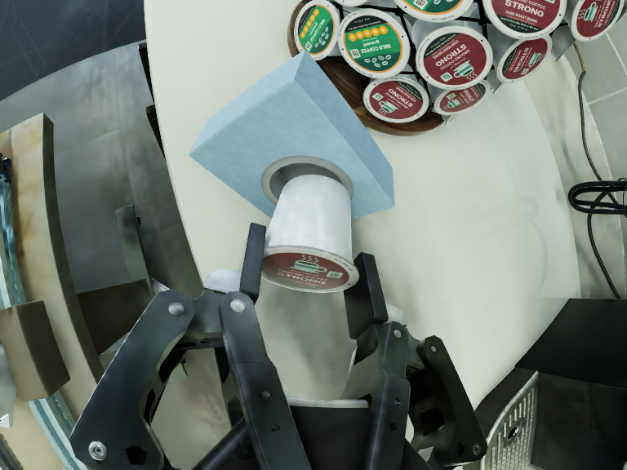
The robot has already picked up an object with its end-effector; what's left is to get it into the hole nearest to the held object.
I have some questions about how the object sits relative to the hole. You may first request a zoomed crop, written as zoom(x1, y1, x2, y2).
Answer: zoom(220, 130, 400, 310)
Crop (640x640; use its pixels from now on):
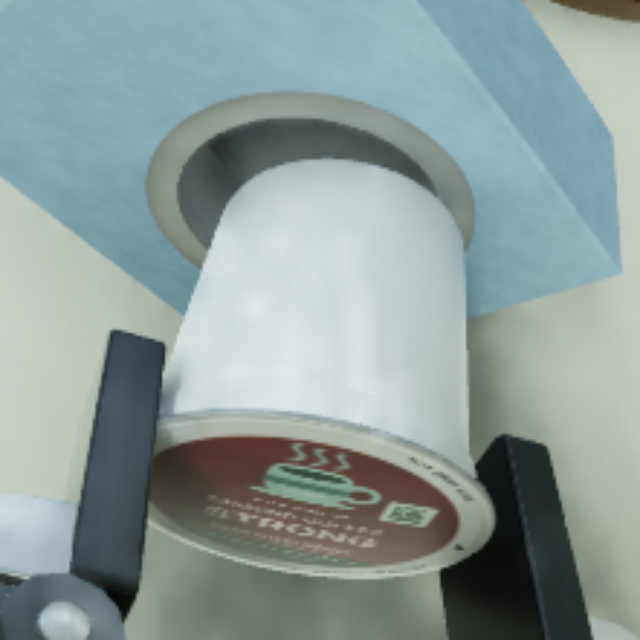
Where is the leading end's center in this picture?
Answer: (342, 236)
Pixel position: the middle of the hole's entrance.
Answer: (308, 212)
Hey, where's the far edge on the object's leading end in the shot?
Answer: (330, 302)
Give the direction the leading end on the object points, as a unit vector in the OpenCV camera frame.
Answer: [0.14, -0.85, 0.50]
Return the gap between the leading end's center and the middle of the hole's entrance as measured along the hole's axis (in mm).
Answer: 1 mm
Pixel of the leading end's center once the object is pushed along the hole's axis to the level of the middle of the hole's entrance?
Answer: (343, 229)
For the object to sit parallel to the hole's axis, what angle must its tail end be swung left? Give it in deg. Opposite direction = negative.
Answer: -1.0
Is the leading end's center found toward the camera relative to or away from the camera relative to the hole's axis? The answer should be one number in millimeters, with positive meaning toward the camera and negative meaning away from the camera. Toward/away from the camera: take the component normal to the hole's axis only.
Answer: -3
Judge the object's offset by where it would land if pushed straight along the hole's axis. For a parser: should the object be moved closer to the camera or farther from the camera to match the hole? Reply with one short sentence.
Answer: It should be moved closer to the camera.
